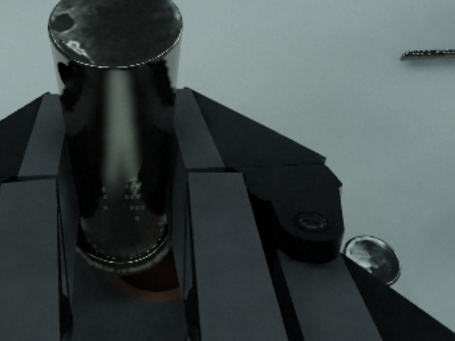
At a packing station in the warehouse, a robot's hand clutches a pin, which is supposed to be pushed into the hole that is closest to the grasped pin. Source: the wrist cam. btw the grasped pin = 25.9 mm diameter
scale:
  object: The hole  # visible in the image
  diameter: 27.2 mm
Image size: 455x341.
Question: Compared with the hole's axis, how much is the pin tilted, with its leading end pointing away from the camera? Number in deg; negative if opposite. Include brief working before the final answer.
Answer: If it were straight, the pin would be seen about 28° from end-on
It's seen about 27° from end-on
Its tail end leans 28 - 27 = 1° closer to the camera, so its leading end points farther from the camera
Answer: +1
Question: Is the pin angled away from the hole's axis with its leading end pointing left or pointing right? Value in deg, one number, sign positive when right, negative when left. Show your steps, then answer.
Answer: Leading end at (122,227)
50 mm back along its center line: (117,88)
If it were straight, that would be at (118,87)
The difference has a component of 0.9 px left
At about 5.94 px/mm, that's 0.9 / 5.94 = 0.2 mm
Its tail end leans asin(0.2 / 50) = 0° that way
Answer: 0
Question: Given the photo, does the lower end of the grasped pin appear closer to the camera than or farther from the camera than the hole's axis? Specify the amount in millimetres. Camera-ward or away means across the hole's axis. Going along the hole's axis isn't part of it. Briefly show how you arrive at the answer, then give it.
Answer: Leading end at (122,227), hole at (155,243)
Gap along the axis ≈ 14.7 mm
Pushed straight in, it lands at (123,253)
Its miss has a component of 11.1 px closer to the camera
Scale that way ≈ 3.4 px/mm
Offset = 11.1 / 3.4 = 3.3 mm
Answer: 3.3 mm closer
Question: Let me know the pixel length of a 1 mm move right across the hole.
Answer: 3.7
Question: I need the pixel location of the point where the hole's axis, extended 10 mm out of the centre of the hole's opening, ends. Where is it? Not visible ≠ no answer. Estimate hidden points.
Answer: (156,225)
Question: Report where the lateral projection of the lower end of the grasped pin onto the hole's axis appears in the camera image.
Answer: (157,216)
